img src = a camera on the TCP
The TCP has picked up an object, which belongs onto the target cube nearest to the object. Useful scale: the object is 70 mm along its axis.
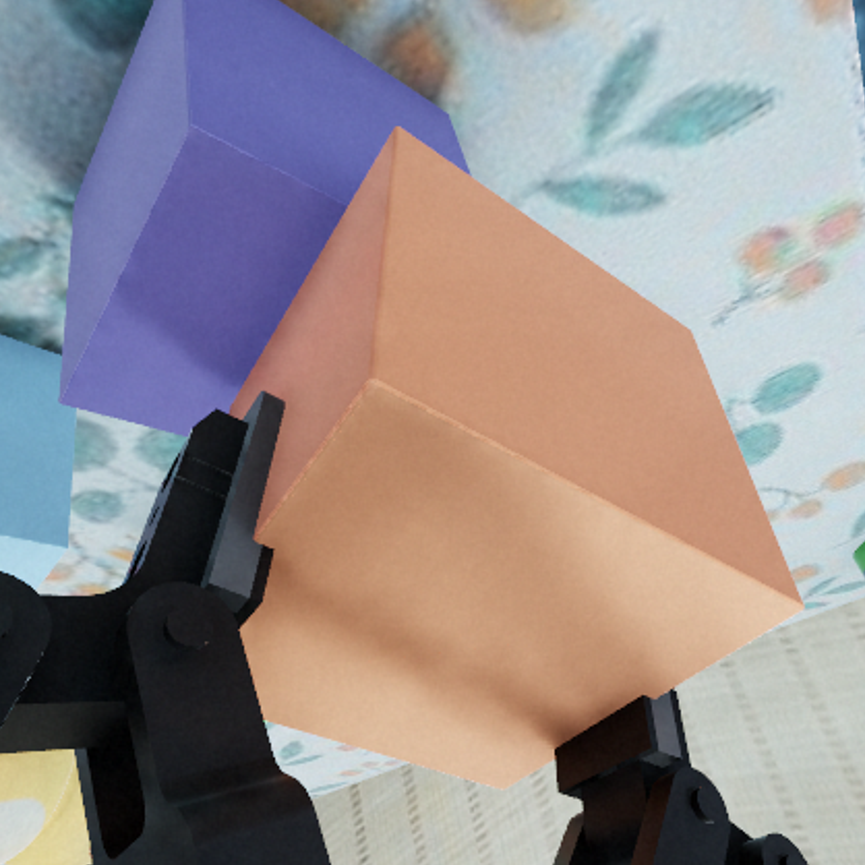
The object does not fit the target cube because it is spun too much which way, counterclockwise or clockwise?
counterclockwise
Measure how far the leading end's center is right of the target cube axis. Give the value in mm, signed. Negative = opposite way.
33
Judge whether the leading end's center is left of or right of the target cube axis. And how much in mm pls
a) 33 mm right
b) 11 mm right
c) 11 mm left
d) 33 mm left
a
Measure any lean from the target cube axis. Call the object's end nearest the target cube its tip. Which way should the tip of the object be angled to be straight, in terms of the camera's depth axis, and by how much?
Toward the camera, 12°
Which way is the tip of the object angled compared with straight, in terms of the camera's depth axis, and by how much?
Away from the camera, 12°
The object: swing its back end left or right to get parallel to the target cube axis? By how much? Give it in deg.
10° right
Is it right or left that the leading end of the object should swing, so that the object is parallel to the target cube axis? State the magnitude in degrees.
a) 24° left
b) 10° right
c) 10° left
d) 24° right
c
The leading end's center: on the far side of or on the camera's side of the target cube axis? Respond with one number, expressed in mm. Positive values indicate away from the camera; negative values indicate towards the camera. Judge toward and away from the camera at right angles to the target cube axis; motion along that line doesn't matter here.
3
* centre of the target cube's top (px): (287, 348)
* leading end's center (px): (452, 369)
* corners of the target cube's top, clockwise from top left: (191, 122), (517, 292), (343, 479), (56, 405)
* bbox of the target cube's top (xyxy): [56, 122, 517, 479]
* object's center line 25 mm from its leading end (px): (453, 448)
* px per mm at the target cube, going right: 4.7
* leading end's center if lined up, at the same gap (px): (293, 392)
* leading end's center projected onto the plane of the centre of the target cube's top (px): (440, 328)
